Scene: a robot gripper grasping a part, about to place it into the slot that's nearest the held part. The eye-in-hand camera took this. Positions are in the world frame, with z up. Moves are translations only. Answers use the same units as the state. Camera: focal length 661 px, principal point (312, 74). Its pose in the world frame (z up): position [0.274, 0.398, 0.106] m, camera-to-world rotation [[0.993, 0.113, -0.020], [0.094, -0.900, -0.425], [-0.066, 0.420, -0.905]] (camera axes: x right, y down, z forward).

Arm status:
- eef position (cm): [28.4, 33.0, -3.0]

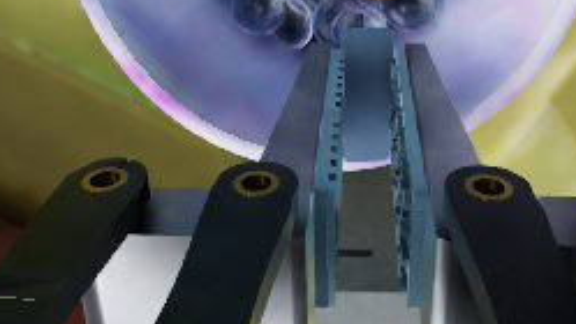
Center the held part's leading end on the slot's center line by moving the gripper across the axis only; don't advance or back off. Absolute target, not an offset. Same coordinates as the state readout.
[28.1, 33.0, -3.7]
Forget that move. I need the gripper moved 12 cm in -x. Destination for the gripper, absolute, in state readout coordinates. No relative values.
[16.4, 33.0, -3.0]
